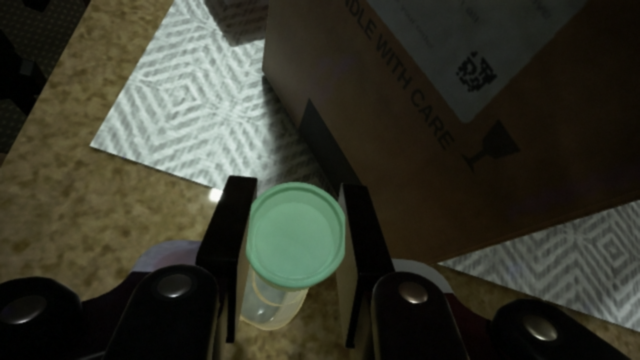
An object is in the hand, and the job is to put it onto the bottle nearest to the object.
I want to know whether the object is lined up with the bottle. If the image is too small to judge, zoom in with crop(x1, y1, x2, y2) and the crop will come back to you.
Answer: crop(220, 190, 370, 340)
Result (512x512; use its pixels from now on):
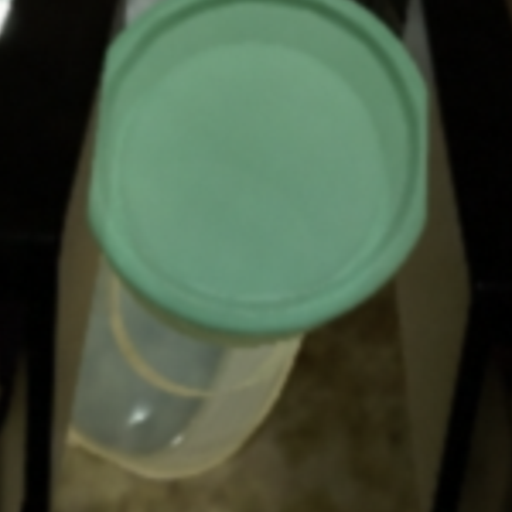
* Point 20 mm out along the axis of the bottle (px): [250, 264]
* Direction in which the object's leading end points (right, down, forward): [-0.12, 0.34, 0.93]
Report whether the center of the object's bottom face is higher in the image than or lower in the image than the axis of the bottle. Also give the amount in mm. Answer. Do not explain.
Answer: 5.6 mm higher
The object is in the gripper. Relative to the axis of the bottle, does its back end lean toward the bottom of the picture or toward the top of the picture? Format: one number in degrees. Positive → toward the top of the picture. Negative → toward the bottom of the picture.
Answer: -1
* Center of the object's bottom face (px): [245, 194]
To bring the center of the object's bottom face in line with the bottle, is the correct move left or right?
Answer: Right
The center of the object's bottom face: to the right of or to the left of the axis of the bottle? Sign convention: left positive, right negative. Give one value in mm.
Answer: 0.8
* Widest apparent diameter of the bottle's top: 203 px
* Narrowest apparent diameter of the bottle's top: 193 px
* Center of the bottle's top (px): [216, 289]
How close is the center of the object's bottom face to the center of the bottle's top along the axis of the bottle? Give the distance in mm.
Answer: Hard to tell when looking along the axis: roughly 16 to 29 mm. A side view would settle it.
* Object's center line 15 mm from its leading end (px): [255, 159]
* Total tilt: 6°
